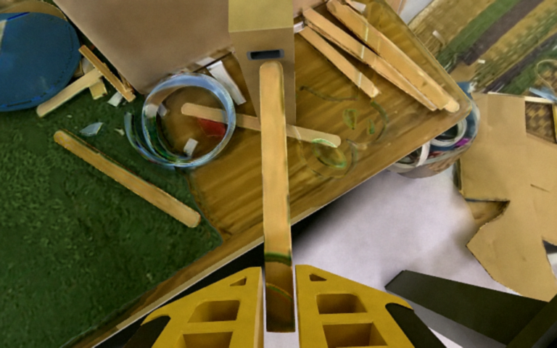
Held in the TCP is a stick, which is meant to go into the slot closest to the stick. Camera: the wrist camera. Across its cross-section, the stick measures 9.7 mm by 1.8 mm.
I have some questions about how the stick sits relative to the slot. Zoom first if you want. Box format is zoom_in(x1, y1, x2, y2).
zoom_in(230, 30, 330, 130)
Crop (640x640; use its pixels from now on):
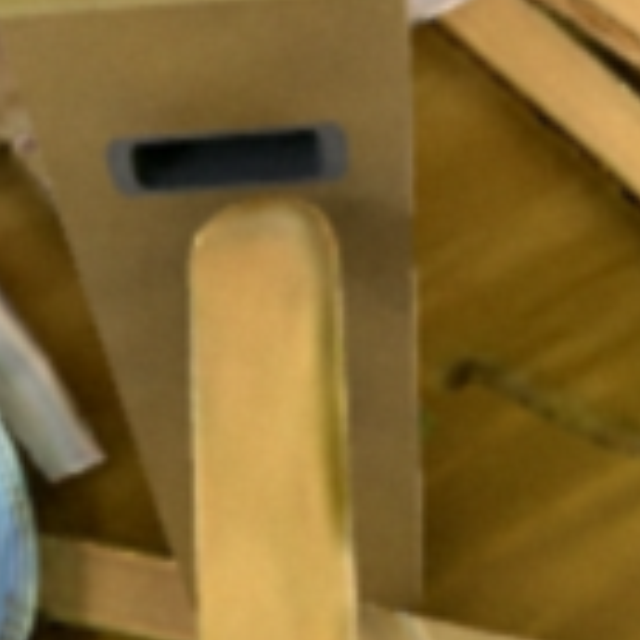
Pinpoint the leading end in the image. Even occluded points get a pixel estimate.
(261, 200)
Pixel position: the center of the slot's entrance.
(228, 160)
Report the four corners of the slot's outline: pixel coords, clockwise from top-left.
(126, 143), (321, 128), (326, 176), (138, 190)
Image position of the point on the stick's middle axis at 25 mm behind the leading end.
(275, 556)
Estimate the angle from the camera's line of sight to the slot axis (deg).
52.9 degrees
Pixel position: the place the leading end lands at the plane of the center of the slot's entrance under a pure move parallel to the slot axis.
(260, 154)
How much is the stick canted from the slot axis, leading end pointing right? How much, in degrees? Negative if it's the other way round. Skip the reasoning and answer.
-0.3
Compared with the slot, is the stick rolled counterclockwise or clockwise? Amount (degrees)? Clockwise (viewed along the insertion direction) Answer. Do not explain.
counterclockwise, 5.8 degrees
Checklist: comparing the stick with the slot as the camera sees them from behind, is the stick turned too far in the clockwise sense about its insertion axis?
No
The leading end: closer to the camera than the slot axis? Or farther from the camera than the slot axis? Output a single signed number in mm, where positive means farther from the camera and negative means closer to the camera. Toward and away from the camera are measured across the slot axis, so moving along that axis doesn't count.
-0.5
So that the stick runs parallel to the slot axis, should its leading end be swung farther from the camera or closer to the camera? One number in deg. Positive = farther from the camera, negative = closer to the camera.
0.3
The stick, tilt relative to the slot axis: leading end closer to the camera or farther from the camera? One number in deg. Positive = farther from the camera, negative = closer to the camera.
-0.3
